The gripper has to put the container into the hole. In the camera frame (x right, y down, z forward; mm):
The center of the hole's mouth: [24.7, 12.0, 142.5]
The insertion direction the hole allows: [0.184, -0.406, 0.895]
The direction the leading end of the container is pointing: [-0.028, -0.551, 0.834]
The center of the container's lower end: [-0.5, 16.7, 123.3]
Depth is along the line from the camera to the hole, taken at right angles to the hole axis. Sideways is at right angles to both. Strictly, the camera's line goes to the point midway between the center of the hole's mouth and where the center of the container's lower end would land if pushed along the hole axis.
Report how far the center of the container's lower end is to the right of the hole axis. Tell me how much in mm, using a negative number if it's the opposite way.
-21.4

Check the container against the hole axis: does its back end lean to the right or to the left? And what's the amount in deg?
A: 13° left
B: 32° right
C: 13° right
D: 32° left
C

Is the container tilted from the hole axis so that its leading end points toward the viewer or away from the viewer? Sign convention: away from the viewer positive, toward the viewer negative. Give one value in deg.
-8

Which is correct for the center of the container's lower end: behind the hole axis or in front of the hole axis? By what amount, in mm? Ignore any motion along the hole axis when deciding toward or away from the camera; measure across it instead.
0.7 mm in front
